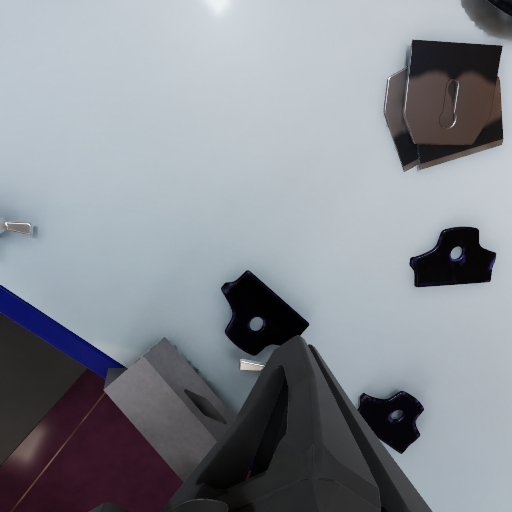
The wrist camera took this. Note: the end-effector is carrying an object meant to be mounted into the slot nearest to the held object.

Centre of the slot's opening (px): [205, 406]
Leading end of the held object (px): [255, 382]
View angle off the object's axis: 55.0°
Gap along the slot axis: 27.6 mm
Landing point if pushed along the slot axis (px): [210, 414]

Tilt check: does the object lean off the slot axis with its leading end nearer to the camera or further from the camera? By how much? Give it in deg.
Further, 5.0°

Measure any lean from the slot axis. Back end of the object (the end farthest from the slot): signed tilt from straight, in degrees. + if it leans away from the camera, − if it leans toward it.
-5.0°
